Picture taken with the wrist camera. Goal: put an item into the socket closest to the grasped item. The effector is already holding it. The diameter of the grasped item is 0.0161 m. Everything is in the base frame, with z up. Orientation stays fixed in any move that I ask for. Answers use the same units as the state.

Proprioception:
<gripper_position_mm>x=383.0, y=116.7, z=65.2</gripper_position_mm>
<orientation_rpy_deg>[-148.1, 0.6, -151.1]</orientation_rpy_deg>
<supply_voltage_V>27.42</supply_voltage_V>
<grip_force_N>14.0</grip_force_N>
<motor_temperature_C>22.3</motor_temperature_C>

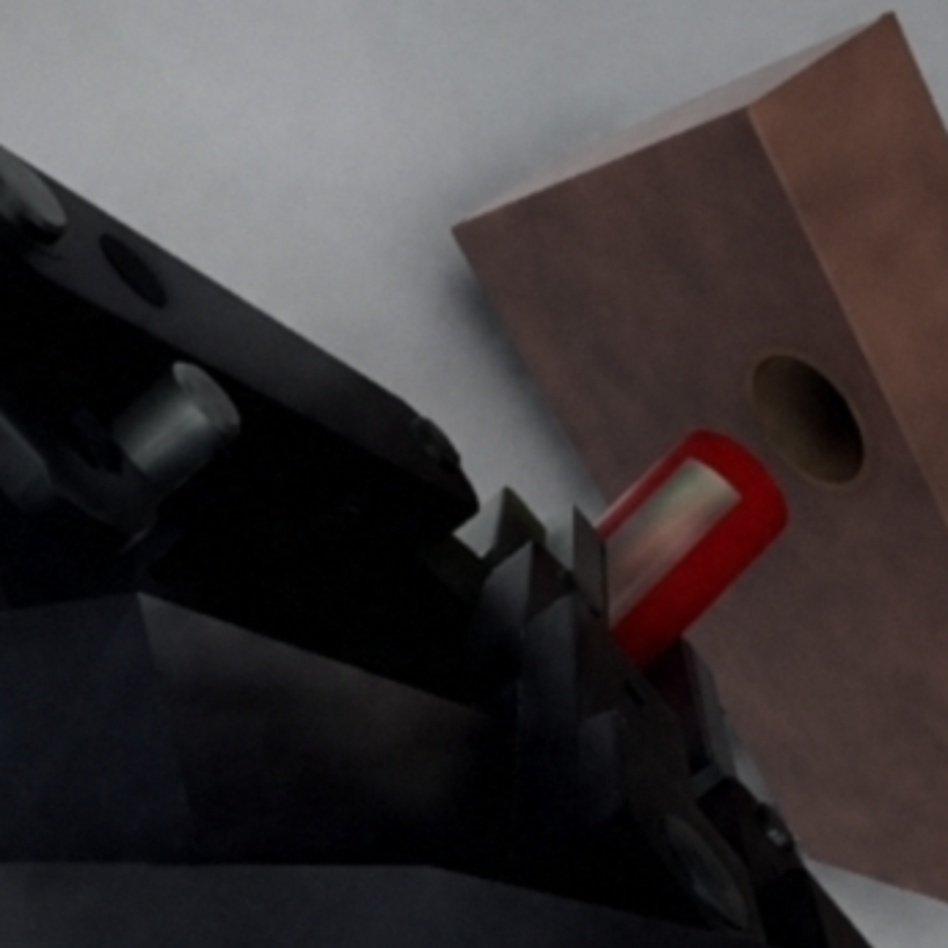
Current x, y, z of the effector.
x=383.0, y=116.7, z=65.2
